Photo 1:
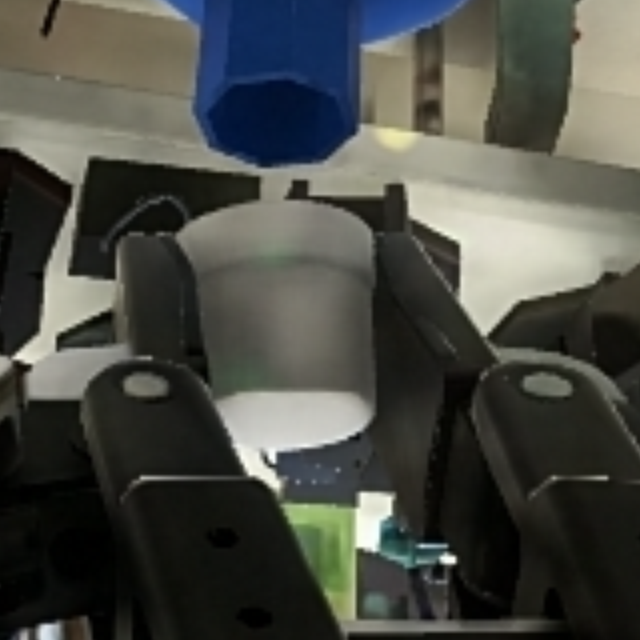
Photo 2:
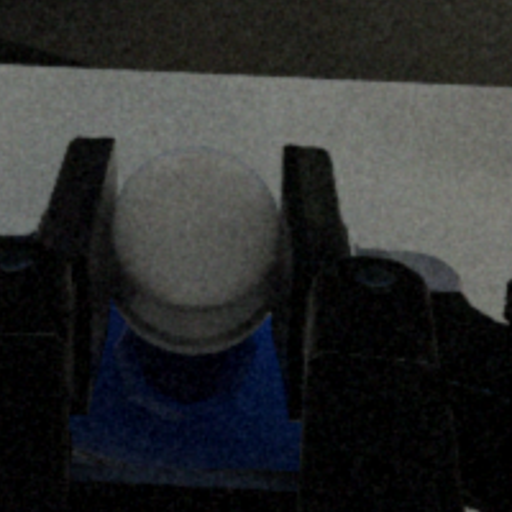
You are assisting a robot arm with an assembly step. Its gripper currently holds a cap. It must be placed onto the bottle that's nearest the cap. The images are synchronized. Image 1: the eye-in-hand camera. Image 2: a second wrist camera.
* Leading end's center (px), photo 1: [269, 249]
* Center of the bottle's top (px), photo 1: [275, 121]
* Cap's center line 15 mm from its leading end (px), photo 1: [277, 359]
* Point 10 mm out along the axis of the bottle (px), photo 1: [271, 188]
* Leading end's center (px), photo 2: [193, 263]
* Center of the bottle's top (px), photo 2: [189, 345]
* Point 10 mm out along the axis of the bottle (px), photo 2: [199, 338]
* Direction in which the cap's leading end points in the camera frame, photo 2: [0.03, 0.40, 0.91]
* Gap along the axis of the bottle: 12.1 mm
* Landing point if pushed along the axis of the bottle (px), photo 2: [182, 275]
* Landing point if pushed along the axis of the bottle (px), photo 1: [274, 169]

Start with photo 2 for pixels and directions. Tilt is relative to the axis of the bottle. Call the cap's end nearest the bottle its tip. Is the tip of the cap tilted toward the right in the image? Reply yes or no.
yes

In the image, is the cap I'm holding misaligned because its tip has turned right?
Yes

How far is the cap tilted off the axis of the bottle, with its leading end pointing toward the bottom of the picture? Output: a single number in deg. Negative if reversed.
3

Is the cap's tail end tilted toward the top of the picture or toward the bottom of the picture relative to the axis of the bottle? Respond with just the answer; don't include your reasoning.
Up

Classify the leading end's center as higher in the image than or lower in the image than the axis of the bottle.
Higher

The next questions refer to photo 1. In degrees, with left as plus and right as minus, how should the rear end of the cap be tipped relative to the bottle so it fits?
+7°
